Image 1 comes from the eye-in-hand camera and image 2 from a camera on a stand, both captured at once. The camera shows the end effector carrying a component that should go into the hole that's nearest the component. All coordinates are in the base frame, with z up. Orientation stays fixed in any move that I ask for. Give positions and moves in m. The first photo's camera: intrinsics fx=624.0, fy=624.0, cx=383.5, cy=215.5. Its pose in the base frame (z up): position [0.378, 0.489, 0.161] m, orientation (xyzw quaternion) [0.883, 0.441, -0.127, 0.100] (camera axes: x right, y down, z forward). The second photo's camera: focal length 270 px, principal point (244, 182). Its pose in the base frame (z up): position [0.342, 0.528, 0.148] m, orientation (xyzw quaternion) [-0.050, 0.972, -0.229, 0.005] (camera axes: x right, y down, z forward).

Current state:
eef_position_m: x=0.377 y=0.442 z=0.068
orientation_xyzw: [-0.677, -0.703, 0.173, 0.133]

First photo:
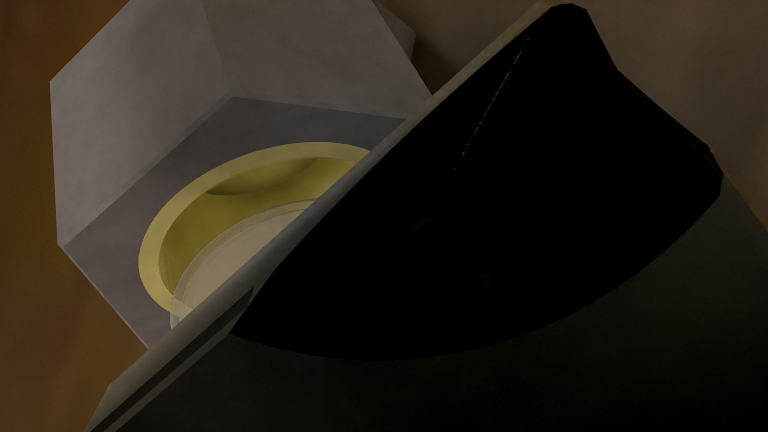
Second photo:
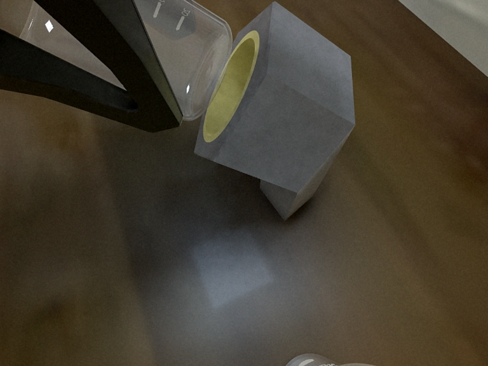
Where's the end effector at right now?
x=0.377 y=0.442 z=0.068
